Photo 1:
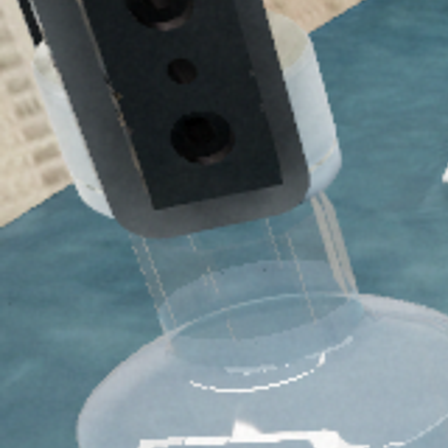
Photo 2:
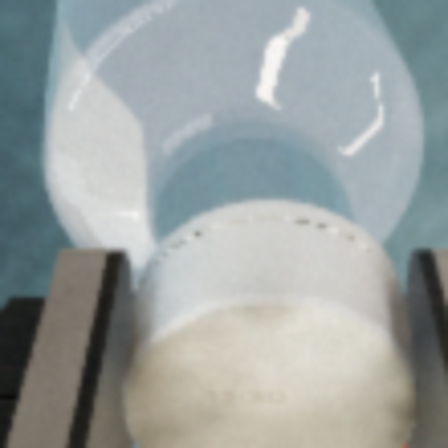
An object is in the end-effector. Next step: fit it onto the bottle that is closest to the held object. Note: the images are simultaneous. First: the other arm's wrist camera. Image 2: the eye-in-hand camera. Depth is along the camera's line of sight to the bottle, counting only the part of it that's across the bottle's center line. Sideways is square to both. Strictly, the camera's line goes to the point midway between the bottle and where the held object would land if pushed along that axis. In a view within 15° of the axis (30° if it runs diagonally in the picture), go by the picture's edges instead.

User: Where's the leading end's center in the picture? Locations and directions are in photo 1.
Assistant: [213, 171]

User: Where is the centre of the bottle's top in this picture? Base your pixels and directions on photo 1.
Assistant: [229, 213]

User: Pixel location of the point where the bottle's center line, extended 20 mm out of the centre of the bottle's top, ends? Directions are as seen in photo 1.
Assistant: [180, 67]

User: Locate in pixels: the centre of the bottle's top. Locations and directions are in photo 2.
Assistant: [260, 280]

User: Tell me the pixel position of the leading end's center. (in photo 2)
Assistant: [269, 309]

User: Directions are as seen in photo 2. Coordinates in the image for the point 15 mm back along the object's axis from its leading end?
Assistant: [270, 400]

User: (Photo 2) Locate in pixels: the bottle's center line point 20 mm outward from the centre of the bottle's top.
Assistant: [282, 393]

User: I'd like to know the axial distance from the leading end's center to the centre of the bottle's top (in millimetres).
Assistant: 6 mm

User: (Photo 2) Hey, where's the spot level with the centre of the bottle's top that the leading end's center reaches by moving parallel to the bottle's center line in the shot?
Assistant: [263, 279]

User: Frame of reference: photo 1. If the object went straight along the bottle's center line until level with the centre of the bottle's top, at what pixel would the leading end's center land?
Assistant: [227, 212]

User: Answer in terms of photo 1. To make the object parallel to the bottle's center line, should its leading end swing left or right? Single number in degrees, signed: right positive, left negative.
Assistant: 2

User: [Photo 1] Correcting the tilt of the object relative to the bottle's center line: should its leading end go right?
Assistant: Yes

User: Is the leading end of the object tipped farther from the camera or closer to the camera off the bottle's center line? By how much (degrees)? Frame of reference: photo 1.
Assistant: Farther, 6°

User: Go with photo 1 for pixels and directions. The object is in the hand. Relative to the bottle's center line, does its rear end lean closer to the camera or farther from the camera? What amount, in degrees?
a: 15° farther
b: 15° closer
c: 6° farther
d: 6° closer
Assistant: d

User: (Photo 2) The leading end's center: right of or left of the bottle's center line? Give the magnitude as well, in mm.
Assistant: 0 mm

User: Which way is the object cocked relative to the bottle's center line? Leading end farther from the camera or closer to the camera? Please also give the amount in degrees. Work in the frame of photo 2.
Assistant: 0°
